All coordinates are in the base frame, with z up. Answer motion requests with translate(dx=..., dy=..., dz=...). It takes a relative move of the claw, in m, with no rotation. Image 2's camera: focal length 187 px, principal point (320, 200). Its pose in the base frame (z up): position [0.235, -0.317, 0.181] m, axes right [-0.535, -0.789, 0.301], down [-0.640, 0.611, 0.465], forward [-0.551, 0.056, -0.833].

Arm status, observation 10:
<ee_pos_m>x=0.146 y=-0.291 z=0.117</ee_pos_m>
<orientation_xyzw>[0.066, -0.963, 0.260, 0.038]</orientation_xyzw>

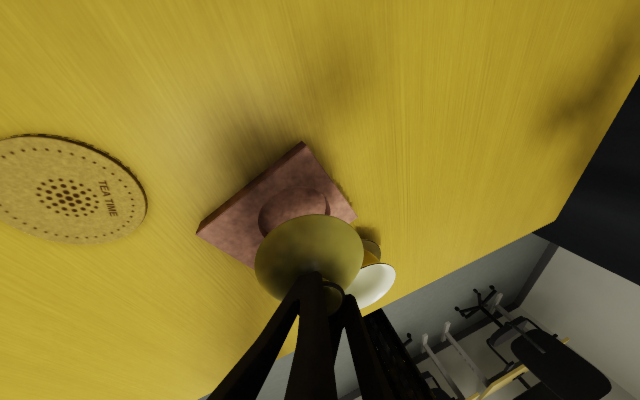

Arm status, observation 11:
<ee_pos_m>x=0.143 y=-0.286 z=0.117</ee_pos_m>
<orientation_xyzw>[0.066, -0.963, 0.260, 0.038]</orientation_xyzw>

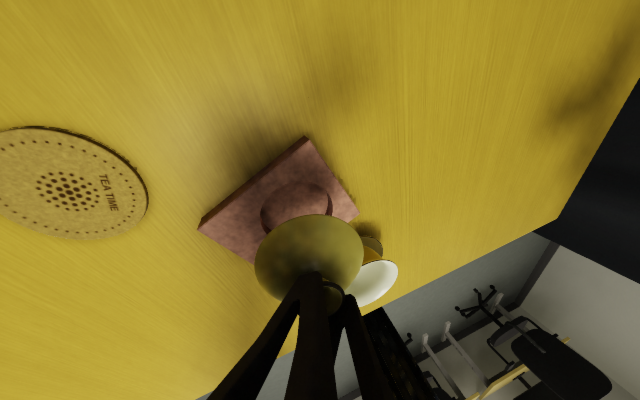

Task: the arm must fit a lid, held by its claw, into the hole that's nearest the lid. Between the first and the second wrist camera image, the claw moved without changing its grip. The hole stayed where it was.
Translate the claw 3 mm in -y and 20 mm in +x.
translate(dx=0.020, dy=-0.003, dz=0.000)
